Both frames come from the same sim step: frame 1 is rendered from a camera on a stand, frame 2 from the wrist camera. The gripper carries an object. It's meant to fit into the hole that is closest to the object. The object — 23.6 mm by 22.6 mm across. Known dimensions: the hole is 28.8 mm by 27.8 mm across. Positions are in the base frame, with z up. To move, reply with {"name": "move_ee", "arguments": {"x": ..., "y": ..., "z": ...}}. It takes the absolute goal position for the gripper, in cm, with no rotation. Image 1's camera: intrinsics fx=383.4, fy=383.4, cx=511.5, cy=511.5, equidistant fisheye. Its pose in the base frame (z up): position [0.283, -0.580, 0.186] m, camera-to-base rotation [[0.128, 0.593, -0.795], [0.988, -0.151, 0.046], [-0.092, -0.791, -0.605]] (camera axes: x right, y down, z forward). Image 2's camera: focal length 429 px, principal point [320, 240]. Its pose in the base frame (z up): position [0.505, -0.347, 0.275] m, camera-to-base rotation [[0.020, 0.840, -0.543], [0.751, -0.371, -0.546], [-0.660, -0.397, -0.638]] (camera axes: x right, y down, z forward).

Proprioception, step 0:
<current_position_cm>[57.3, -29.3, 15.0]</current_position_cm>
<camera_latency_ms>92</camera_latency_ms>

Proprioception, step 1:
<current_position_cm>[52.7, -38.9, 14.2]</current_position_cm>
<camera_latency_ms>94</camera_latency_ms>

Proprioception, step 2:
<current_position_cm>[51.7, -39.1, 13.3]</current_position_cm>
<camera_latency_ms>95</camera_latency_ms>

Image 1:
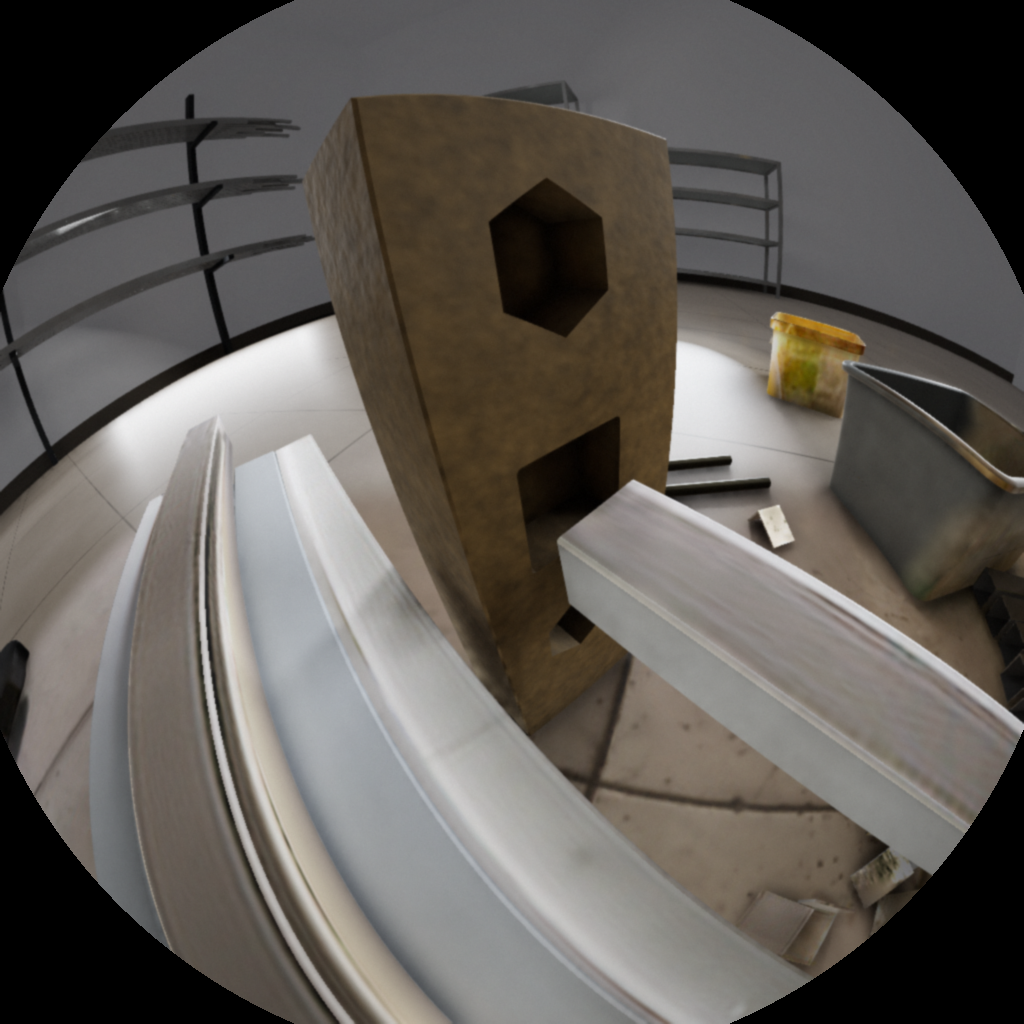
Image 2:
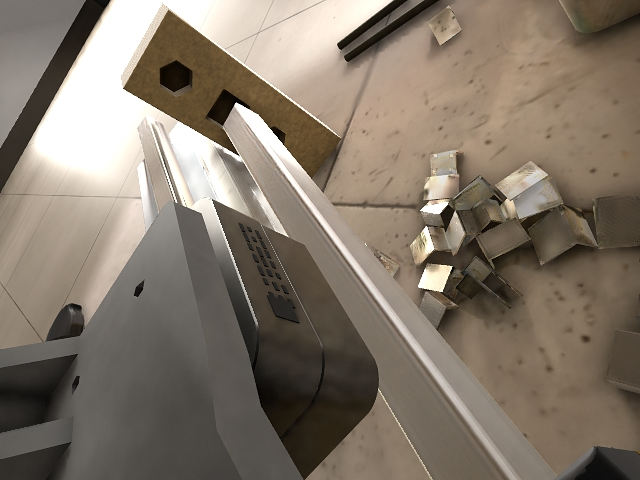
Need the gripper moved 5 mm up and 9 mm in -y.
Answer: {"name": "move_ee", "arguments": {"x": 51.7, "y": -40.0, "z": 13.8}}
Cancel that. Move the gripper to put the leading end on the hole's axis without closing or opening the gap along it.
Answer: {"name": "move_ee", "arguments": {"x": 51.8, "y": -39.2, "z": 14.3}}
